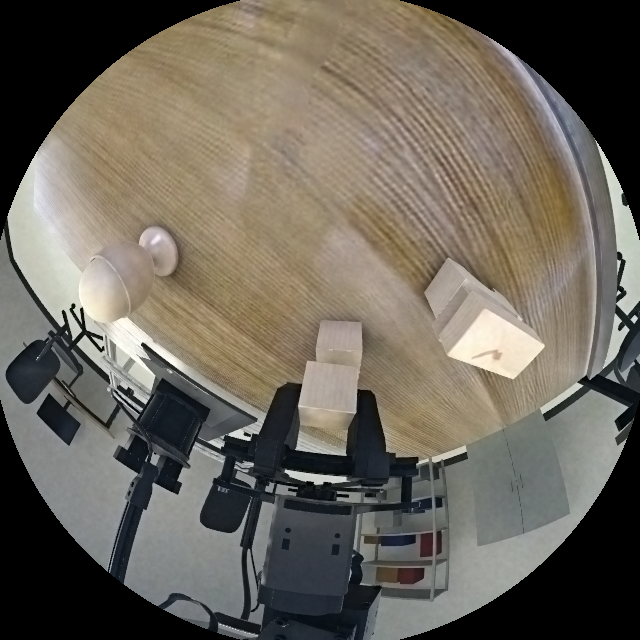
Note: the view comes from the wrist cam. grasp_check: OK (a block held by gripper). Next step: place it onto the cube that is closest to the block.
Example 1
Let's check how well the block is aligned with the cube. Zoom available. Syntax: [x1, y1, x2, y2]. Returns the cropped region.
[270, 320, 410, 460]
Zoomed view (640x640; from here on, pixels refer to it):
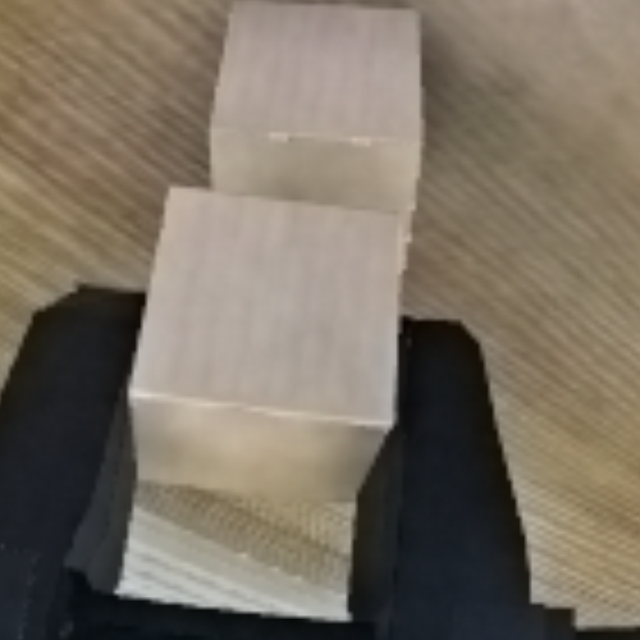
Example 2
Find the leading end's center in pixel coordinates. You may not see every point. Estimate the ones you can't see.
(275, 255)
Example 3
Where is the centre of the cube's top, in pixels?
(312, 208)
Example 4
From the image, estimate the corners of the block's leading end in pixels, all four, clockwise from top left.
(169, 180), (402, 209), (365, 317), (168, 292)
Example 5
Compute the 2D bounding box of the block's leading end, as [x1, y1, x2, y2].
[168, 180, 402, 317]
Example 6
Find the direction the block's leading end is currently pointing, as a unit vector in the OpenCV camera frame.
[0.12, -0.70, 0.71]
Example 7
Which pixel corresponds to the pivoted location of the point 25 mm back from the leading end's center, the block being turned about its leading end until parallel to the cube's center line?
(256, 416)
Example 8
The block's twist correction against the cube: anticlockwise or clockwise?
The twist correction is anticlockwise.
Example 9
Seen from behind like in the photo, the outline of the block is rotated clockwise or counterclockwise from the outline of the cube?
clockwise
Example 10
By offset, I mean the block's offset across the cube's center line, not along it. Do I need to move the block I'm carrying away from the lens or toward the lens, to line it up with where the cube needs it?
I need to move it away from the lens.
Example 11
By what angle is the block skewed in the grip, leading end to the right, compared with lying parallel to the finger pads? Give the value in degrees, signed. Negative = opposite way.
0
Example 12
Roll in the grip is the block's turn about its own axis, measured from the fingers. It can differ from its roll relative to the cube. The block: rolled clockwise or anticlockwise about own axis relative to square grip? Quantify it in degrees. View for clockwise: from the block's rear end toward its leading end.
Clockwise, 1°
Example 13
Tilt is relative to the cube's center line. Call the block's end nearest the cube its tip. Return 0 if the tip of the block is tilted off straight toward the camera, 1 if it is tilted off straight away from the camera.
0
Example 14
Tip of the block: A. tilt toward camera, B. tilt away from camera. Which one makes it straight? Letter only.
B
